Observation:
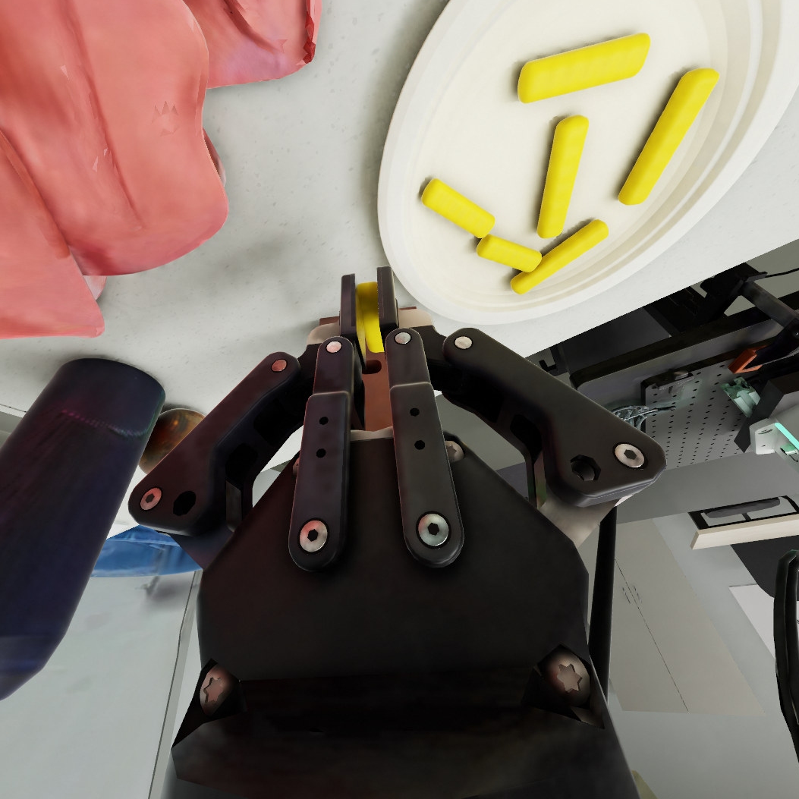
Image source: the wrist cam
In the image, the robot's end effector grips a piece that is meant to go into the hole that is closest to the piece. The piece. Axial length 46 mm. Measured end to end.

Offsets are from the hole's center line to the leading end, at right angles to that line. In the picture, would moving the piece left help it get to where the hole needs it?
Yes
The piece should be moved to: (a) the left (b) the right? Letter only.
a
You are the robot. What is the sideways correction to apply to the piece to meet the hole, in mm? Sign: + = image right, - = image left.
-7.6 mm
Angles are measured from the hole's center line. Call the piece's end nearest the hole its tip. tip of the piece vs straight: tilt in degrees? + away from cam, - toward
+8.5°
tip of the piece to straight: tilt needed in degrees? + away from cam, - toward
-8.5°
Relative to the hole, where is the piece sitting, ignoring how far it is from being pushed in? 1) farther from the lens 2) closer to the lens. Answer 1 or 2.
2
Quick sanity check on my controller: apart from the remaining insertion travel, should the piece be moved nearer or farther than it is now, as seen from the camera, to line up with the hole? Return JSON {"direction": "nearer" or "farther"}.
{"direction": "farther"}
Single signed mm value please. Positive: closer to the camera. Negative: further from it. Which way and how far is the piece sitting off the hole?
2.1
